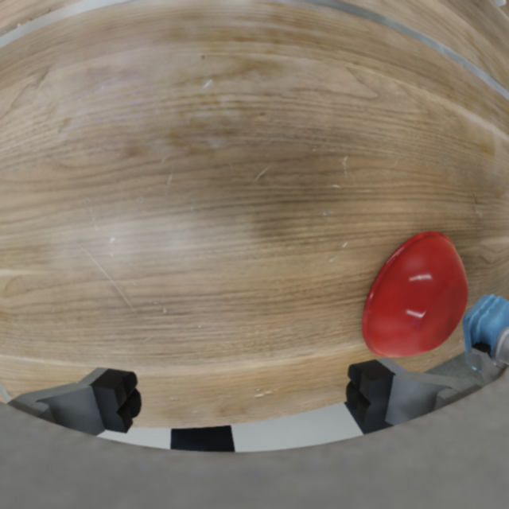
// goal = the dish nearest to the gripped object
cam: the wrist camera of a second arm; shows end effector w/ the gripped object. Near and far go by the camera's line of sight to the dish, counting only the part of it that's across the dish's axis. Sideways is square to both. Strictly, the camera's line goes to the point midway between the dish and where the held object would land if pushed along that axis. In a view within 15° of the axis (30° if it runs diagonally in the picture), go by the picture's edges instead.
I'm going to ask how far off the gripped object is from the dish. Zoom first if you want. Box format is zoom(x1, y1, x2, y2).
zoom(329, 240, 509, 420)
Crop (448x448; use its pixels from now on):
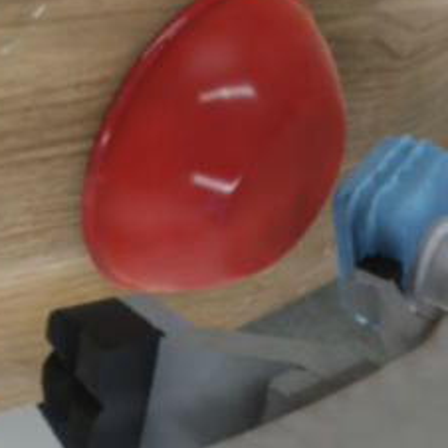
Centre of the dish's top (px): (290, 191)
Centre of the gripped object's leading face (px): (364, 222)
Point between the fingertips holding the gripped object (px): (403, 217)
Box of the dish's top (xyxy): [219, 95, 348, 277]
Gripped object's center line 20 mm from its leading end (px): (403, 236)
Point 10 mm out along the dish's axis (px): (305, 202)
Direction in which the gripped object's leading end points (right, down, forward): [-0.11, -0.05, 0.99]
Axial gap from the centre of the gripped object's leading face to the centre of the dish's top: 41.9 mm
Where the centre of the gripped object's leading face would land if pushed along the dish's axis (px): (293, 175)
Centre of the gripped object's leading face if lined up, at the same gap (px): (359, 238)
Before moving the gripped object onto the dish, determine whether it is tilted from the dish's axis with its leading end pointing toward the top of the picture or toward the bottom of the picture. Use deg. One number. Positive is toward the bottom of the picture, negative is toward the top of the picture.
10.5
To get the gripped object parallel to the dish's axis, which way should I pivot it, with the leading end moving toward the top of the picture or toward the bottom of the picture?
Up
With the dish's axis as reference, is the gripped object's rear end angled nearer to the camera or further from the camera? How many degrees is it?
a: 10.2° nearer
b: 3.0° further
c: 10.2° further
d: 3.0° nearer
a
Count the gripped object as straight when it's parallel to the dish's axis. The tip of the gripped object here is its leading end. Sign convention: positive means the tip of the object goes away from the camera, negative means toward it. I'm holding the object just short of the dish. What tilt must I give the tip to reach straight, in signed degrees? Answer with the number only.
-10.2
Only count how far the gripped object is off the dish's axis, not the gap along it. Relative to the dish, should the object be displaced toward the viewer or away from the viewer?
Away from the viewer
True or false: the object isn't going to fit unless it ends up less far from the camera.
False
